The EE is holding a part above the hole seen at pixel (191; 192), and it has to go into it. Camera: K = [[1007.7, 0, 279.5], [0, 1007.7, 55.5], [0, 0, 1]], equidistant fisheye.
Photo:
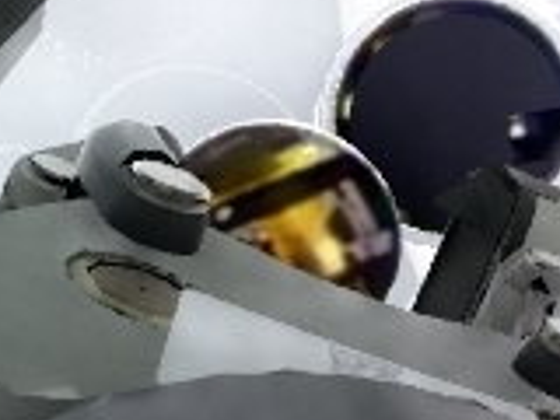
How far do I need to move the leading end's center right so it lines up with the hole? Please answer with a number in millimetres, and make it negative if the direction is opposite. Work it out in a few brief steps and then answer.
Leading end at [275, 239], hole at [191, 192]
Gap along the axis ≈ 9.3 mm
Pushed straight in, it lands at [279, 220]
Its miss has a component of 92.5 px right
Scale that way ≈ 5.27 px/mm
Offset = 92.5 / 5.27 = 17.6 mm
Final answer: -17.6
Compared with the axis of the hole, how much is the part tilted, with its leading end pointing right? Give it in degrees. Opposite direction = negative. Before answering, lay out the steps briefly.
Leading end at [275, 239]
10 mm back along its center line: [268, 262]
If it were straight, that would be at [270, 261]
The difference has a component of 1.1 px left
At about 5.81 px/mm, that's 1.1 / 5.81 = 0.2 mm
Its tail end leans asin(0.2 / 10) = 1° that way, so its leading end points right
Final answer: 1
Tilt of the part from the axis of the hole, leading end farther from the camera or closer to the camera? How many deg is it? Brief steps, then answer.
Leading end at [275, 239]
10 mm back along its center line: [268, 262]
If it were straight, that would be at [270, 261]
The difference has a component of 1.3 px farther from the camera
At about 5.27 px/mm, that's 1.3 / 5.27 = 0.2 mm
Its tail end leans asin(0.2 / 10) = 1° that way, so its leading end points closer to the camera
Final answer: closer, 1°
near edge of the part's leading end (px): [316, 126]
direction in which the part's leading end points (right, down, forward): [0.11, -0.23, 0.97]
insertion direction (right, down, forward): [0.08, -0.21, 0.97]
